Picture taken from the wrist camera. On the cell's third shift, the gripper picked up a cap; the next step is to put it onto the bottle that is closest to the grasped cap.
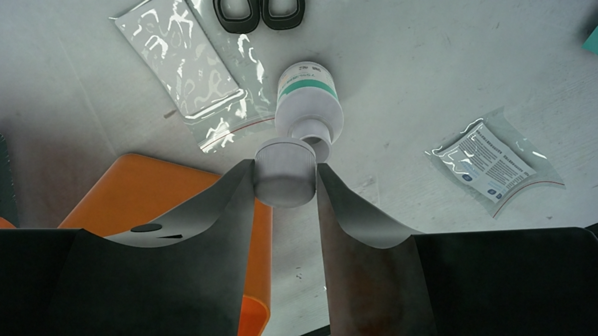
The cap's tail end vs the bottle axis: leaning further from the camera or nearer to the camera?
Further

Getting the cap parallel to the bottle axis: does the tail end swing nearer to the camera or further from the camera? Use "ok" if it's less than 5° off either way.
Nearer

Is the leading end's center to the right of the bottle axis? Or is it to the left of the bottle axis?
Left

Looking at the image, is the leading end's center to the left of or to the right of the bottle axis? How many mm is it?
13.8 mm left

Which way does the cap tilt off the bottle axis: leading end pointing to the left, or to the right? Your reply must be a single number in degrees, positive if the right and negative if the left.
2

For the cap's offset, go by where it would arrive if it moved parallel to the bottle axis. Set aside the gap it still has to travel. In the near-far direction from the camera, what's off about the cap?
It's too near the camera.

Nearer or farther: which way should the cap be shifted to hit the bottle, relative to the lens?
Farther

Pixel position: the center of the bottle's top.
[312, 151]

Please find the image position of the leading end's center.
[285, 157]

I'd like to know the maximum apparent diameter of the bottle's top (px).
40

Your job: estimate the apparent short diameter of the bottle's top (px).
34

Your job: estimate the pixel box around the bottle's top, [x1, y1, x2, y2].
[291, 134, 332, 168]

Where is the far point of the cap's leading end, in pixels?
[287, 175]

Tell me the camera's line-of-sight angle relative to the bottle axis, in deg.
32

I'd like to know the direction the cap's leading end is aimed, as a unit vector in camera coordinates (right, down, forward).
[0.00, -0.78, 0.62]

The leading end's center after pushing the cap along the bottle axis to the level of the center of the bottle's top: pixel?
[286, 127]
